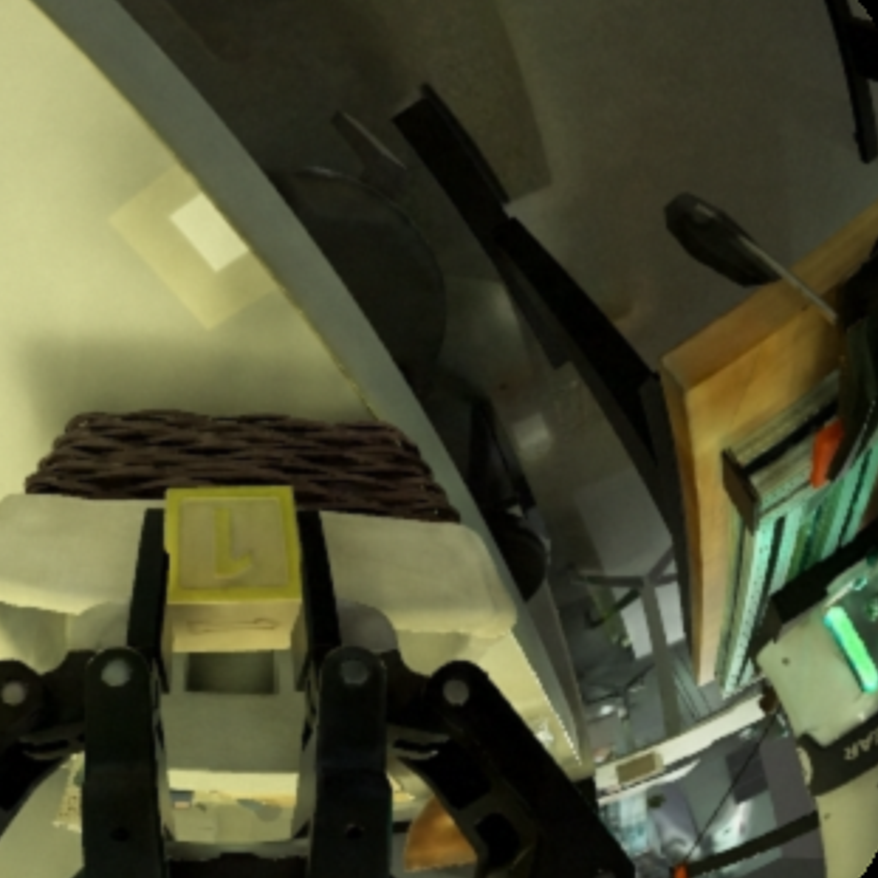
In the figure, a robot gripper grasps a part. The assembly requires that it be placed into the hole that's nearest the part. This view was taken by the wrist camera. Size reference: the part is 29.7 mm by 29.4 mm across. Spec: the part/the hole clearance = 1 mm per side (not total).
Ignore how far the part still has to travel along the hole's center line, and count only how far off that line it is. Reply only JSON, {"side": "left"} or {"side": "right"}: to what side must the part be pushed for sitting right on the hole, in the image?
{"side": "right"}
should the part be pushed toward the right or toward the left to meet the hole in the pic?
toward the right
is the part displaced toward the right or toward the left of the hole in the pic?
toward the left
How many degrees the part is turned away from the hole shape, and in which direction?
4° counterclockwise
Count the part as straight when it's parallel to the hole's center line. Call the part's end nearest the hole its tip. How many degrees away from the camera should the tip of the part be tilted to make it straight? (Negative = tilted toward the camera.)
-5°
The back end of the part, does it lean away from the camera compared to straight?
No
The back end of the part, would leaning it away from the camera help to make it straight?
Yes
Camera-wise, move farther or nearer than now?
Farther
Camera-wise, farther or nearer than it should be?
Nearer
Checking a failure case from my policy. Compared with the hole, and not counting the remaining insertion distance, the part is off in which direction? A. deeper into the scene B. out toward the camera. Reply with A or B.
B
